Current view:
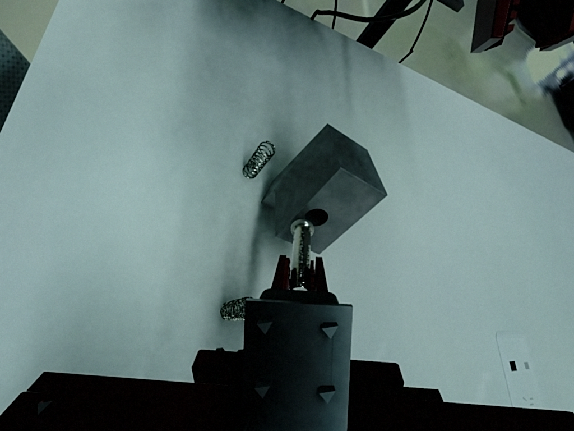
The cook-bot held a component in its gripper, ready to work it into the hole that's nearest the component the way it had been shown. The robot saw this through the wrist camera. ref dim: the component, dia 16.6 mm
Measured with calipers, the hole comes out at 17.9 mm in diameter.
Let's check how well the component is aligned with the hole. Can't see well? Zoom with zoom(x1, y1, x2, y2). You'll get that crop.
zoom(220, 190, 360, 330)
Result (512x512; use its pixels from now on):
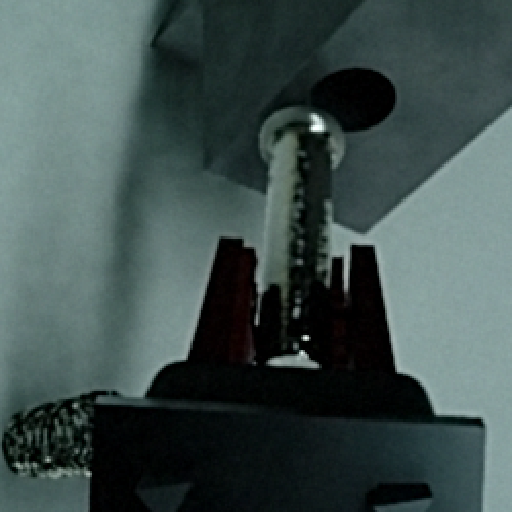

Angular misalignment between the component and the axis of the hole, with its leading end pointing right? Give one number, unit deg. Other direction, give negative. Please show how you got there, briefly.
Leading end at [302, 137]
50 mm back along its center line: [294, 330]
If it were straight, that would be at [325, 358]
The difference has a component of 26.0 px left
At about 6.16 px/mm, that's 26.0 / 6.16 = 4.2 mm
Its rear end leans asin(4.2 / 50) = 5° that way, so its leading end points right
Answer: 5

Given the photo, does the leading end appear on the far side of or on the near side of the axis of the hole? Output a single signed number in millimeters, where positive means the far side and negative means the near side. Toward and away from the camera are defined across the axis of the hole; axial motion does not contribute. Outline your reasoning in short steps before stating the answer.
Leading end at [302, 137], hole at [351, 101]
Gap along the axis ≈ 7.4 mm
Pushed straight in, it lands at [299, 111]
Its miss has a component of 3.2 px to the far side
Scale that way ≈ 3.49 px/mm
Offset = 3.2 / 3.49 = 0.9 mm
Answer: 0.9

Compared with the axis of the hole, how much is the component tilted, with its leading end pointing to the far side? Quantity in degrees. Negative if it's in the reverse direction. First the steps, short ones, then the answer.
Leading end at [302, 137]
50 mm back along its center line: [294, 330]
If it were straight, that would be at [325, 358]
The difference has a component of 26.5 px to the near side
At about 3.43 px/mm, that's 26.5 / 3.43 = 7.7 mm
Its rear end leans asin(7.7 / 50) = 9° that way, so its leading end points to the far side
Answer: 9
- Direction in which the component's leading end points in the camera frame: [0.07, -0.58, 0.81]
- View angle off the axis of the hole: 45°
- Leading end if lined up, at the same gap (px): [355, 127]
